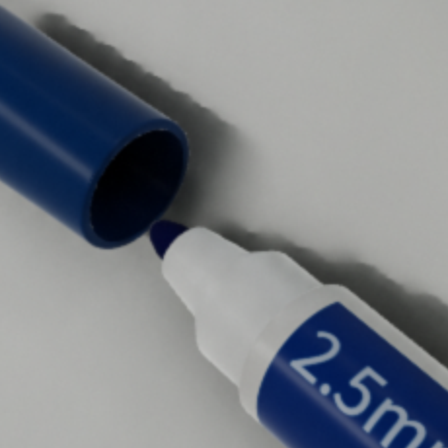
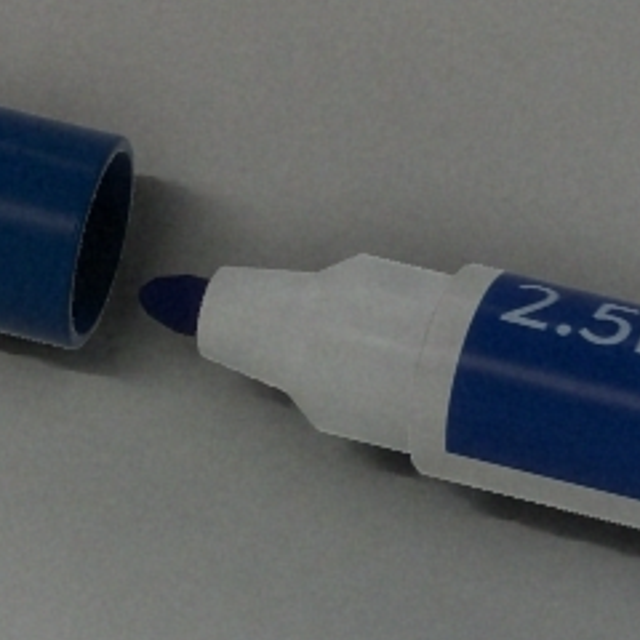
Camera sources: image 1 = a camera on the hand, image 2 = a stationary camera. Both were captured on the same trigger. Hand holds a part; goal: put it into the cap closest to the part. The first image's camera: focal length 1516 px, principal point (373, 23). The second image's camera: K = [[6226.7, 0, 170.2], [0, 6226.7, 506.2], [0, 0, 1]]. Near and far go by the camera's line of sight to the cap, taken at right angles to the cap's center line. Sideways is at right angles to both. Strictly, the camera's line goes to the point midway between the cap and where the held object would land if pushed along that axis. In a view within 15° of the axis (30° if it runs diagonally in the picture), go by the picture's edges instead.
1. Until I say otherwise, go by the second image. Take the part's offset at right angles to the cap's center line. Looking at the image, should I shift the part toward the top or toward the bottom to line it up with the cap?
Shift it toward the top of the image.

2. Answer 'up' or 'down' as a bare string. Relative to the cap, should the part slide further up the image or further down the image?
up

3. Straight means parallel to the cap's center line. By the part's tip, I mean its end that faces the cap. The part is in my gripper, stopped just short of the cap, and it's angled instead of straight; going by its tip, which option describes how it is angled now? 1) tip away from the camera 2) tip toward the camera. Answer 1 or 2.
1

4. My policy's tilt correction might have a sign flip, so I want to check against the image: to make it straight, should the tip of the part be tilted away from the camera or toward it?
The tip should be tilted toward the camera.
